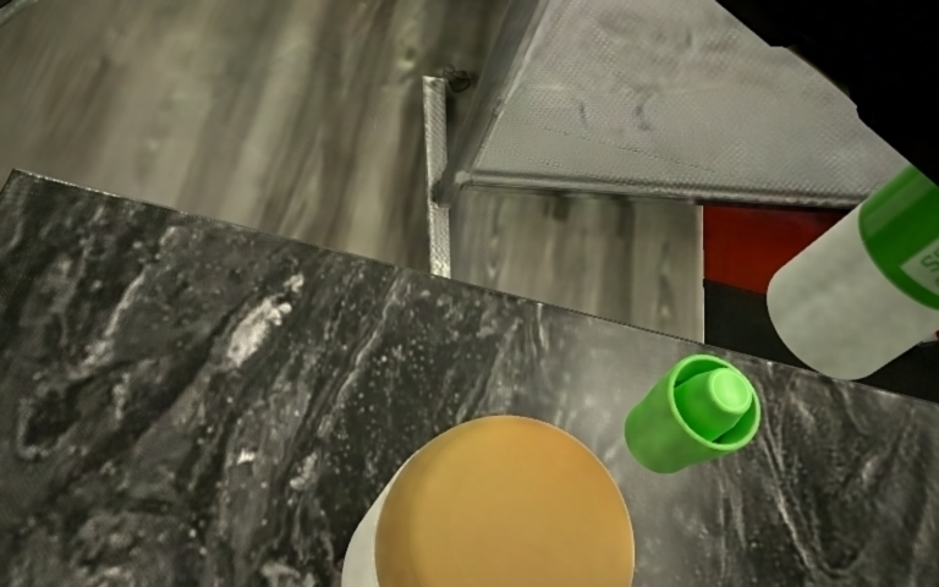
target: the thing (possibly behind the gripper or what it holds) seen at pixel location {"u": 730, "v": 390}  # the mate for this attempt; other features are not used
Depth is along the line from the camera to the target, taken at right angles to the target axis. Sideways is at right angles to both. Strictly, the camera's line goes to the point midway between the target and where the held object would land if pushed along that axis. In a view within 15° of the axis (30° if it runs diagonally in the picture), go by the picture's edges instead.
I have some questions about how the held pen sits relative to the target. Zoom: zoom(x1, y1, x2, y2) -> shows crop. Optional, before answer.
zoom(529, 177, 939, 587)
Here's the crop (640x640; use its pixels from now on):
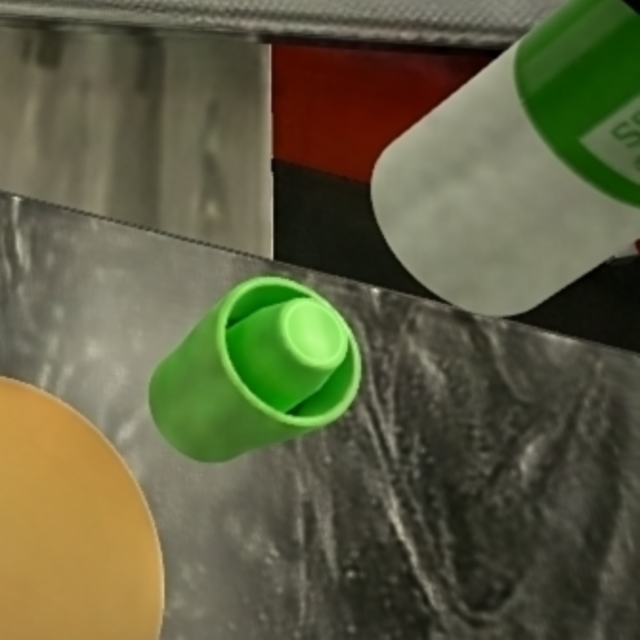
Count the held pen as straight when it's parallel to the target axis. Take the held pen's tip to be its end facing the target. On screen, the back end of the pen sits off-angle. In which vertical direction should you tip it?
Down
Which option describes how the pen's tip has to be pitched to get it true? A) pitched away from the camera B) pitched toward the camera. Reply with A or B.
A
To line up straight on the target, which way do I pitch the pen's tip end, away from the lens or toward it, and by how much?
Away from the lens, 3°
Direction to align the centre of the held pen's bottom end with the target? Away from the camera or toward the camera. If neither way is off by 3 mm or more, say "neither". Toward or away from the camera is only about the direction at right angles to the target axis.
Away
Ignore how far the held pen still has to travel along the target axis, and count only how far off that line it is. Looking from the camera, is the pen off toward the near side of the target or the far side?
Near side
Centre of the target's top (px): (314, 332)
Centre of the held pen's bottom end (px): (458, 225)
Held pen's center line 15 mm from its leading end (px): (582, 135)
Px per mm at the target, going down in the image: 9.2
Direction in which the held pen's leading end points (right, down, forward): [-0.28, 0.50, 0.82]
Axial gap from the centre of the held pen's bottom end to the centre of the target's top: 32.6 mm
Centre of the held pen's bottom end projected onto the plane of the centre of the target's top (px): (272, 347)
